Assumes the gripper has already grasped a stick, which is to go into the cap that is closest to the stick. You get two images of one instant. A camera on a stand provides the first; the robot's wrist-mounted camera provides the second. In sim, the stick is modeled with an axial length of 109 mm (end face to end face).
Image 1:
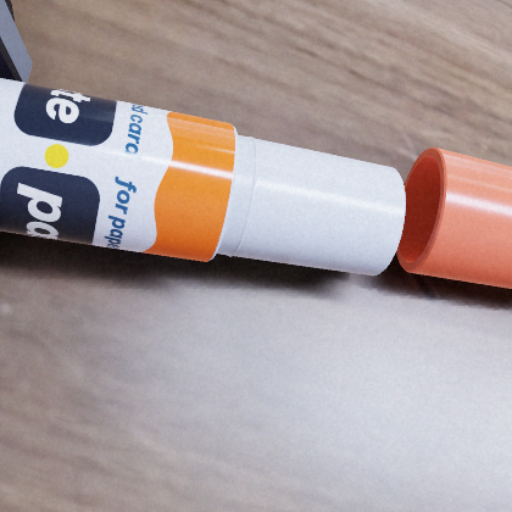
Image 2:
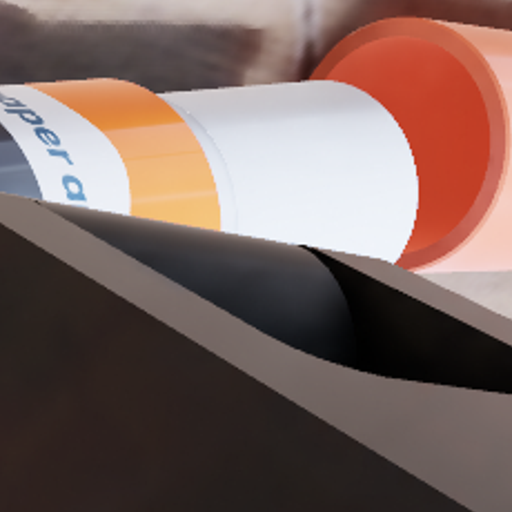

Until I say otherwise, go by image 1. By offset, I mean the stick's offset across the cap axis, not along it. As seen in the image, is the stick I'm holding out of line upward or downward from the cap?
downward

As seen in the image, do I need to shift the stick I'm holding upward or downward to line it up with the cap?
upward

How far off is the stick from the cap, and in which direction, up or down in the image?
3.7 mm down

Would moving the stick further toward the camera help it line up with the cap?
No

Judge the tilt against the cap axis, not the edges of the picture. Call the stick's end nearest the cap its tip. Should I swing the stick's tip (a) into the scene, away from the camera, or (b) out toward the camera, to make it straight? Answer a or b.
b
